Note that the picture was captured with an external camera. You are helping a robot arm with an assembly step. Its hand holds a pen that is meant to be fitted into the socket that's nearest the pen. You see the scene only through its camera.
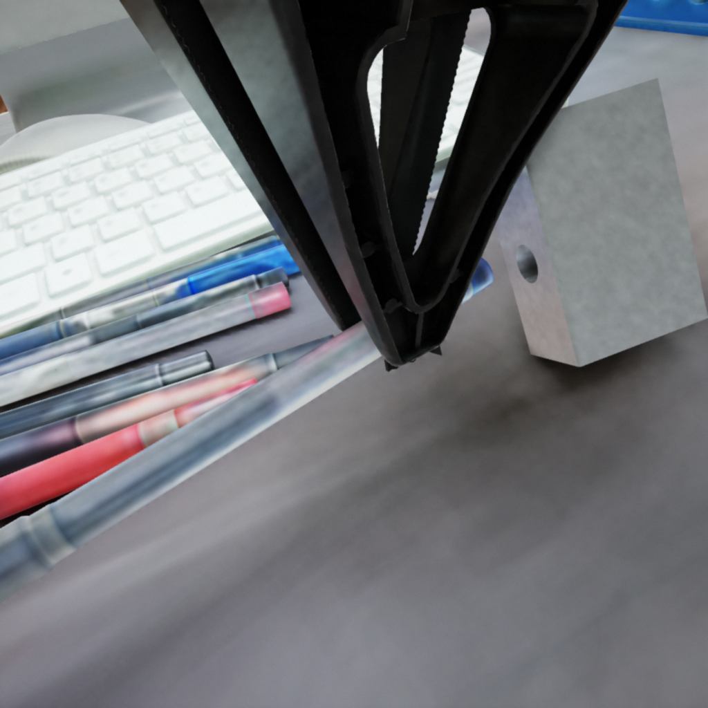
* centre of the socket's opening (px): [526, 264]
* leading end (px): [482, 270]
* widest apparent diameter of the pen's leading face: 33 px
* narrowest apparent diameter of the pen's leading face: 21 px
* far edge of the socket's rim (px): [518, 267]
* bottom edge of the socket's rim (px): [533, 283]
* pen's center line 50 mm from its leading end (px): [299, 382]
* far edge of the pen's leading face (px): [473, 274]
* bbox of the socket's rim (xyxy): [516, 244, 538, 283]
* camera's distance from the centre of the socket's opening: 13.4 cm
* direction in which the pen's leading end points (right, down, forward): [0.79, -0.49, 0.36]
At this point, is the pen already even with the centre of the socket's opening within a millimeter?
no
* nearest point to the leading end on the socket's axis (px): [482, 279]
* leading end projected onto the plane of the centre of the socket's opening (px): [527, 254]
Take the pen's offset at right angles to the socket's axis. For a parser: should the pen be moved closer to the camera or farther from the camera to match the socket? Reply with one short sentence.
It should be moved farther from the camera.
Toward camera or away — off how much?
1.7 mm toward the camera.
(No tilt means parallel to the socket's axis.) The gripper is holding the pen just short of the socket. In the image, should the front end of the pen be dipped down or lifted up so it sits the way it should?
down
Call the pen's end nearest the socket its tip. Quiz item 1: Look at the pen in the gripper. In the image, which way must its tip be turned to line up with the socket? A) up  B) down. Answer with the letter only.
B
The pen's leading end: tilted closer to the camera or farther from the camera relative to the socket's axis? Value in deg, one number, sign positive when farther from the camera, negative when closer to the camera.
15.4
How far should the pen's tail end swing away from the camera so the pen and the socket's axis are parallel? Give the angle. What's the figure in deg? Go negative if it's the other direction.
15.4
